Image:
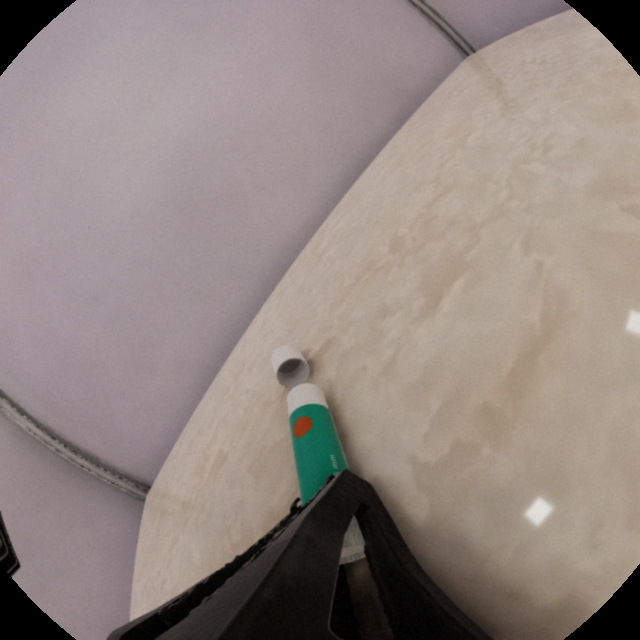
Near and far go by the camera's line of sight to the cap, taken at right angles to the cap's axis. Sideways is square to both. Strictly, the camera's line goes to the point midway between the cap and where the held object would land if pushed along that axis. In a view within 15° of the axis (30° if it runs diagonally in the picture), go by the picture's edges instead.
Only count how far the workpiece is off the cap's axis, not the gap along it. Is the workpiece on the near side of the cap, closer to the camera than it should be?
No
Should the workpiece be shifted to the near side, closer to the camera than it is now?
Yes
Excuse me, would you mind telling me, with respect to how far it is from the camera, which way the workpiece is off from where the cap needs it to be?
Too far from the camera
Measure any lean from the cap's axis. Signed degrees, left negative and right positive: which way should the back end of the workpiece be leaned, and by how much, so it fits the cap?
+9°
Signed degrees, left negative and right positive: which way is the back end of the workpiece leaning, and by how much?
-9°
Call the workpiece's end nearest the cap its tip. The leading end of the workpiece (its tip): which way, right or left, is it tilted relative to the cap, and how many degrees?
Right, 9°
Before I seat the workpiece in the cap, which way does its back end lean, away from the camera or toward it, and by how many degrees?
Away from the camera, by 5 degrees.
